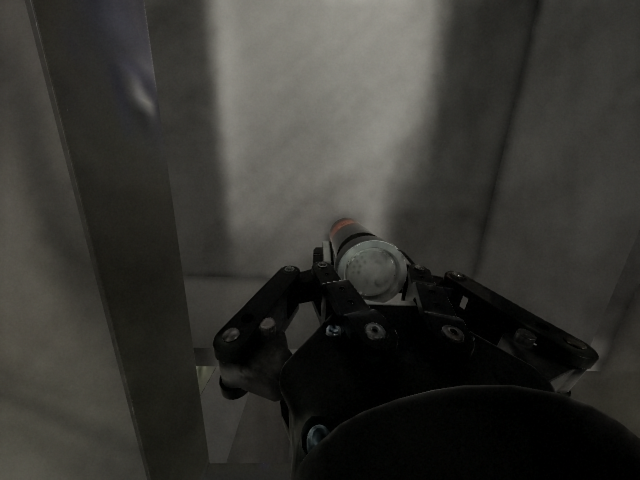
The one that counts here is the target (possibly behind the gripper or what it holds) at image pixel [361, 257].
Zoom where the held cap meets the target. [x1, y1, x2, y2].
[300, 190, 430, 320]
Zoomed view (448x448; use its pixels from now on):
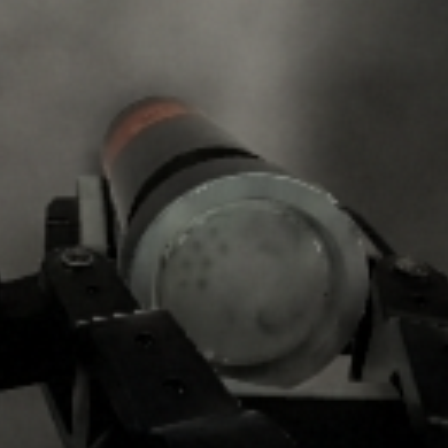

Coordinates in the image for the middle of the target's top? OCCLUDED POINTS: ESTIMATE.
(213, 231)

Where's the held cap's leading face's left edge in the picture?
(120, 264)

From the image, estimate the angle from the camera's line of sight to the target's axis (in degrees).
23 degrees

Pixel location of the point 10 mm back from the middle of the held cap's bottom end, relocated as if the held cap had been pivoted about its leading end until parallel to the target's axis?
(244, 285)

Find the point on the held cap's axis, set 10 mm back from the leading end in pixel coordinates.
(244, 285)

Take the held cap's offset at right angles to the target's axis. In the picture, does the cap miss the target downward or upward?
It misses upward in the picture.

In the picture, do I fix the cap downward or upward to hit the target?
Fix it downward in the picture.

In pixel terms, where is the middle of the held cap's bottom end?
(230, 264)

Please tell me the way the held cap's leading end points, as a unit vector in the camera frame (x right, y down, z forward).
[-0.02, -0.25, 0.97]

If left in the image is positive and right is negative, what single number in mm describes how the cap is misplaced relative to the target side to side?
+4 mm
